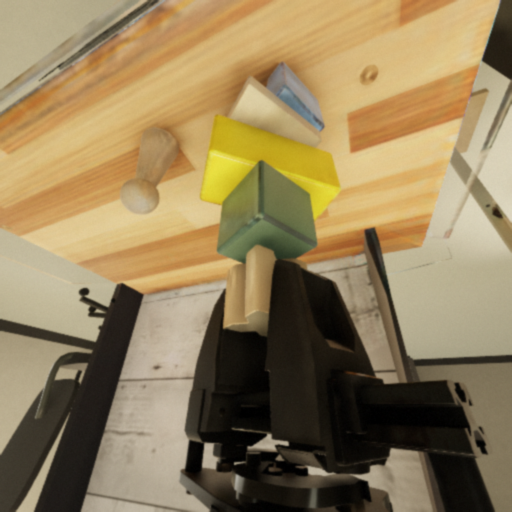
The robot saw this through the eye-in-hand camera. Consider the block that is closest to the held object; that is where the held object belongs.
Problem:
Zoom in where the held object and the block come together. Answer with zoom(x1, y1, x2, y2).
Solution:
zoom(170, 210, 340, 380)
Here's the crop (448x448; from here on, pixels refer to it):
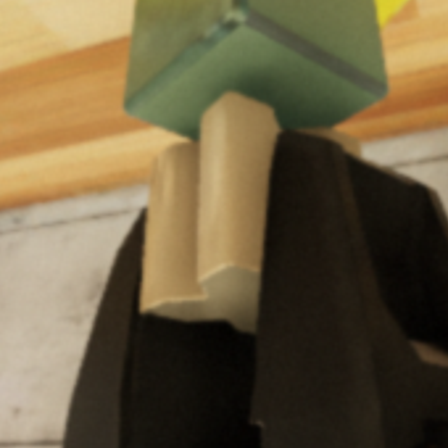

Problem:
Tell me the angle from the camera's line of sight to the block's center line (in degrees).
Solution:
56

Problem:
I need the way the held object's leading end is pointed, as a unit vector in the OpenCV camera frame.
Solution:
[0.00, -0.84, 0.54]

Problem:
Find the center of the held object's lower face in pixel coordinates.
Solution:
(251,150)

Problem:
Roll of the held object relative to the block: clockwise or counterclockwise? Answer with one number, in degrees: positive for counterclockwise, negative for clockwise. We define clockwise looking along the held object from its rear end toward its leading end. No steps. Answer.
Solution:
5

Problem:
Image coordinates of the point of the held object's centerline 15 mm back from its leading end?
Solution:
(254,239)

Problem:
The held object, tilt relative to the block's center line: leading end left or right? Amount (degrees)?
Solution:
1° left

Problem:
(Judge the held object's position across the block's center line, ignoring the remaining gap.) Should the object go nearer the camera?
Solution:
Yes

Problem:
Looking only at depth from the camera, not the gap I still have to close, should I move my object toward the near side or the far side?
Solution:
Toward the near side.

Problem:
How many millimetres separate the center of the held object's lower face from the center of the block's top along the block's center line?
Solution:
2.5 mm

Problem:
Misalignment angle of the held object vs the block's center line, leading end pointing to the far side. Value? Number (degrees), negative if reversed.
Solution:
0

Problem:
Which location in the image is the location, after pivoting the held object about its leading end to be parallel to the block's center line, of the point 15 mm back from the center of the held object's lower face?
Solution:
(253,239)

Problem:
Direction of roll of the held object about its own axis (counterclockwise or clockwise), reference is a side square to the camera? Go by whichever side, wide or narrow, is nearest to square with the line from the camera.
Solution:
clockwise

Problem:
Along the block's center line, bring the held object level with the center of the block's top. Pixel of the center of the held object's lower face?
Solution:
(251,137)

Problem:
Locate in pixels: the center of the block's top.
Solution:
(252,106)

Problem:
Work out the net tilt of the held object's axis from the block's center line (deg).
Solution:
1
